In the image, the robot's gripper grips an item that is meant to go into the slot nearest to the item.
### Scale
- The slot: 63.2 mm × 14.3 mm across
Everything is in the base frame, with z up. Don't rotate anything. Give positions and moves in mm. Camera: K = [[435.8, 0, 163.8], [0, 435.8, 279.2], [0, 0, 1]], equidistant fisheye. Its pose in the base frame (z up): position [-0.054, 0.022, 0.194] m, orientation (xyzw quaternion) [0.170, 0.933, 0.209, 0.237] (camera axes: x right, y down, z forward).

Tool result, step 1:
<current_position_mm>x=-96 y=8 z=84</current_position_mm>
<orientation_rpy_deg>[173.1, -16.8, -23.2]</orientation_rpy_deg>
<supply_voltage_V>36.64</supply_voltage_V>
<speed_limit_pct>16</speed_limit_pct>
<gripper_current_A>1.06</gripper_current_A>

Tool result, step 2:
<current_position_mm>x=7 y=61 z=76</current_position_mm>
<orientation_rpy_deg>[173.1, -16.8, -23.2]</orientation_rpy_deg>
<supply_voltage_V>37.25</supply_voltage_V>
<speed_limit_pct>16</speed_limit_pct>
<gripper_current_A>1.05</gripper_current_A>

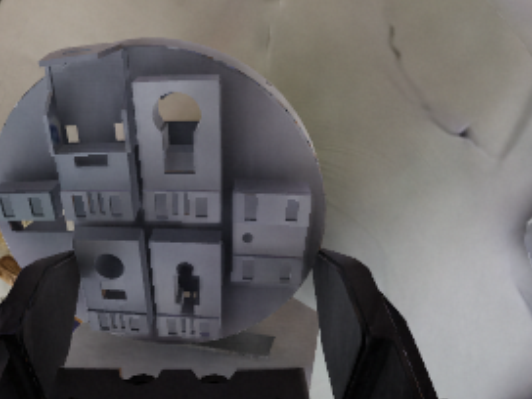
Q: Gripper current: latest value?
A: 1.05 A

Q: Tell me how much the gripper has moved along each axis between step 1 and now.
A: x=103 y=53 z=-8
